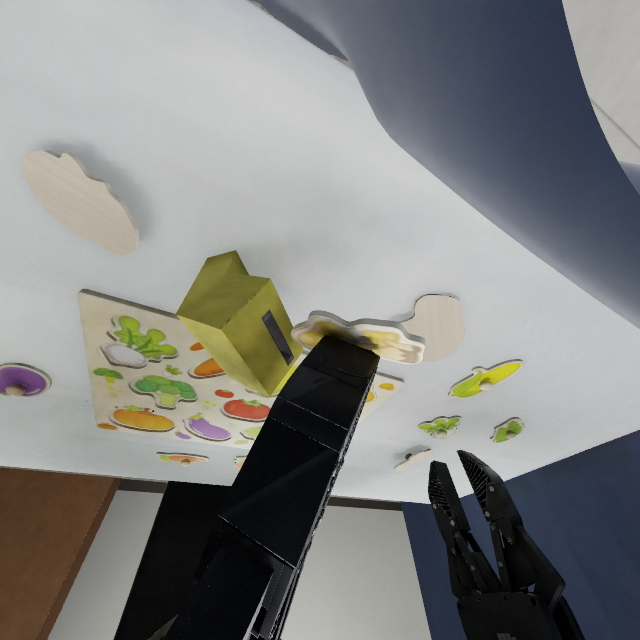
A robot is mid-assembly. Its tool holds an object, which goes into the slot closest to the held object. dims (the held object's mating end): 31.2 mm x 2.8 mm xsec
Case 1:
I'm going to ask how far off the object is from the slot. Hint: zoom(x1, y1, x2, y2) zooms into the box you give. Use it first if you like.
zoom(220, 230, 460, 470)
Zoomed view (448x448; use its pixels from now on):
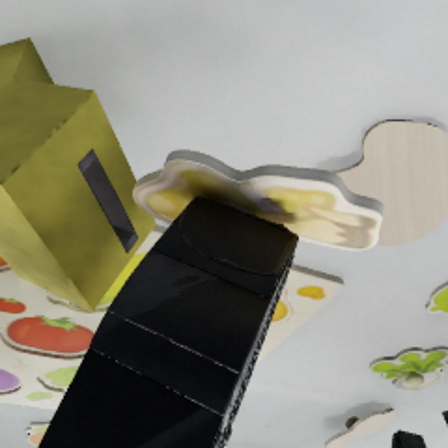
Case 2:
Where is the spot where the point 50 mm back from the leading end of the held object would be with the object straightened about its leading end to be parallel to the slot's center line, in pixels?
(310, 257)
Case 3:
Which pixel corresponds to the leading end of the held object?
(146, 207)
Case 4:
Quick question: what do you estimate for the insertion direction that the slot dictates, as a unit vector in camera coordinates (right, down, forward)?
[-0.83, -0.19, 0.53]
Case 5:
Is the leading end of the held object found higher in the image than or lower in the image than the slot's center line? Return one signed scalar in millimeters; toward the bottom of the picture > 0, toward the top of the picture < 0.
-2.3
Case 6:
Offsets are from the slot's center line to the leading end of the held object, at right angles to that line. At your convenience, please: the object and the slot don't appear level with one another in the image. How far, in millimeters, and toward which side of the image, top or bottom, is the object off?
Toward the top, 2.3 mm
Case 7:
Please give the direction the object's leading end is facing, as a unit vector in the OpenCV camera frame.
[-0.76, 0.05, 0.65]
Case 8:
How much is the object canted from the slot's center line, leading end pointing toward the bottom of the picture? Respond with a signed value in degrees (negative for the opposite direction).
+12
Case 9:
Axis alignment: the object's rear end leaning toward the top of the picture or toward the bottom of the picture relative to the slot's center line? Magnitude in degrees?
up, 12°
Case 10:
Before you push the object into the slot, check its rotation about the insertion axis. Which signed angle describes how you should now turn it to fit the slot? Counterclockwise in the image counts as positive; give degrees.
-16°
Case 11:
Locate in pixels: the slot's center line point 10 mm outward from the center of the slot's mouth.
(136, 212)
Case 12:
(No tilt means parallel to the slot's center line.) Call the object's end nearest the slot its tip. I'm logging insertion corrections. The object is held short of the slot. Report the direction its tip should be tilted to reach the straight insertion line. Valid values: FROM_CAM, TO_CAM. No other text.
TO_CAM
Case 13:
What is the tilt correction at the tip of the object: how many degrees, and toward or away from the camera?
11° toward the camera
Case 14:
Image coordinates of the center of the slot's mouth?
(111, 205)
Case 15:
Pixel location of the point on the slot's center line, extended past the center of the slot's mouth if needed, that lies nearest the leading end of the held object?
(145, 215)
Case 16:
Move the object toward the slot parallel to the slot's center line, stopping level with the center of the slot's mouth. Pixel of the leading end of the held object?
(112, 197)
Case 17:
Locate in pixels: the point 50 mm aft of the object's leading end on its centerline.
(302, 207)
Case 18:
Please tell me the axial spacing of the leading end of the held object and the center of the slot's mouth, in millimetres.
13.5 mm
